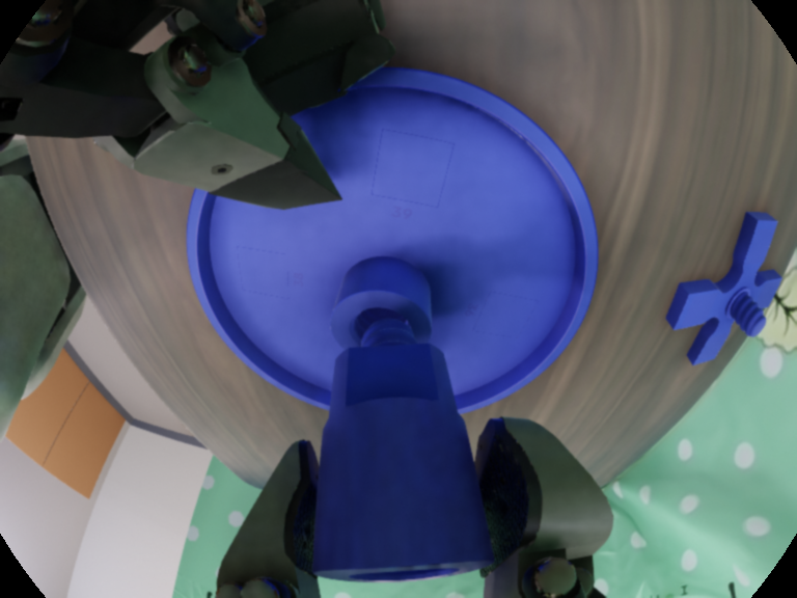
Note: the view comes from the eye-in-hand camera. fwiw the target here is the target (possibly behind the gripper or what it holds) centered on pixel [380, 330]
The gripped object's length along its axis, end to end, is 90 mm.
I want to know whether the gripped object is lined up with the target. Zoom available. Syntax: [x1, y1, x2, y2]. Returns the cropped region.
[170, 260, 480, 570]
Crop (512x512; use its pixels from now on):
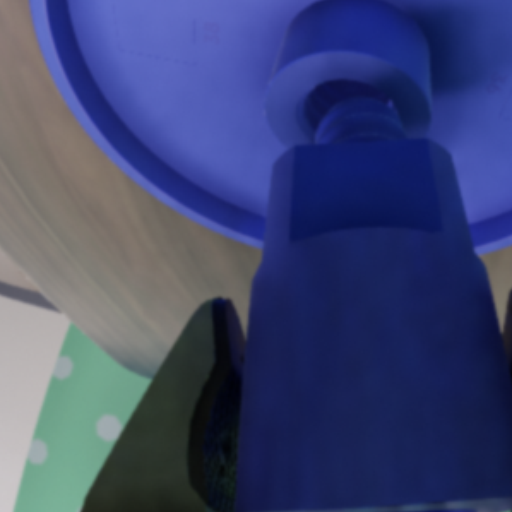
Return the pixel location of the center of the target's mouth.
(346, 117)
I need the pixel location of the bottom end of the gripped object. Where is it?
(359, 122)
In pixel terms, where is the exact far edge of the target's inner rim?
(343, 151)
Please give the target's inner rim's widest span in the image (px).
100
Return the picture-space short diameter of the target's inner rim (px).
71
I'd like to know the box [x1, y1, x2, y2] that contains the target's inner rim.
[297, 79, 397, 151]
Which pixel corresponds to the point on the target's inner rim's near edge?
(351, 79)
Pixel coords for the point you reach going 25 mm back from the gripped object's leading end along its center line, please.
(364, 199)
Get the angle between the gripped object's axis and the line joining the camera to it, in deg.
41
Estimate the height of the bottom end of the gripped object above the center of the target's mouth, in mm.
4
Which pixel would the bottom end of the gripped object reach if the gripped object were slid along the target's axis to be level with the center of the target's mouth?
(361, 111)
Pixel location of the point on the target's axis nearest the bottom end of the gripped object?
(345, 128)
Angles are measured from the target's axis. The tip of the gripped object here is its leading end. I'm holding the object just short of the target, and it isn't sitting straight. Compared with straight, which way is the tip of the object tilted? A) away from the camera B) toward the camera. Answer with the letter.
A
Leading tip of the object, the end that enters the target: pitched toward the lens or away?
Away
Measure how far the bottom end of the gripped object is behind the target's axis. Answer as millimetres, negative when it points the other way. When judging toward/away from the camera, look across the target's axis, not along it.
-3
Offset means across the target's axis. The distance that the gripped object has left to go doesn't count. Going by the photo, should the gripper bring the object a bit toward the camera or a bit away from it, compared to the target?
A bit away from the camera, 3 mm.
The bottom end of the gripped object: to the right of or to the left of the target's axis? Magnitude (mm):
3 mm right
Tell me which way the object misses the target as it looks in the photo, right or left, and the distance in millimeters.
Right, 3 millimeters
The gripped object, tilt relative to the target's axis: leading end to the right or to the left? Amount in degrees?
6° left
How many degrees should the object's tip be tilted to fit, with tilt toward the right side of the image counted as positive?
6°
